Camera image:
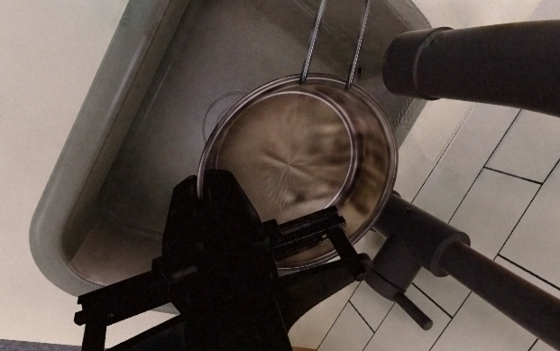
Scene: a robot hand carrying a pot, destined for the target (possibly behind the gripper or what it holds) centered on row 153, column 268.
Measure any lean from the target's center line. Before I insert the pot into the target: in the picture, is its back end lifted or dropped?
Dropped
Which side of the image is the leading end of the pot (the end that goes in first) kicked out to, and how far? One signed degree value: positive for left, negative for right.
-4°
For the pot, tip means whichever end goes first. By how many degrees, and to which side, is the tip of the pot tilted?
4° to the right
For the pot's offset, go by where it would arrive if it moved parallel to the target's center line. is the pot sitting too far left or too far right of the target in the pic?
too far right
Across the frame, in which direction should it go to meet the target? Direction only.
left
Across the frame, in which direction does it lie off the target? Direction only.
right
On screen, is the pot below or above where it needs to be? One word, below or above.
below
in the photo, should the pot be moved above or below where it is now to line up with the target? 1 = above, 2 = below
1
